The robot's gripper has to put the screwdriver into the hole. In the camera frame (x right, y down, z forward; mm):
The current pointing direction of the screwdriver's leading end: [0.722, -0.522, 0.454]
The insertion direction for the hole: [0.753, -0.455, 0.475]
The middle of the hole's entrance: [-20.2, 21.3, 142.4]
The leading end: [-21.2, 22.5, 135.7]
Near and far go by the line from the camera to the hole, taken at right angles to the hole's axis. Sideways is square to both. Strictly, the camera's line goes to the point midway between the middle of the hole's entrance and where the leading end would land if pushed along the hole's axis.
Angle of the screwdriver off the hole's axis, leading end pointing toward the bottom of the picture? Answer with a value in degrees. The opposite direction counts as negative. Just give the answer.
-4
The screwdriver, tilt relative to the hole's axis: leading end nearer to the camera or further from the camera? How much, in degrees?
Nearer, 2°
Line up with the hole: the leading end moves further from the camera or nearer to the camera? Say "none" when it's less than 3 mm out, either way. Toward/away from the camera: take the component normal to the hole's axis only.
Further
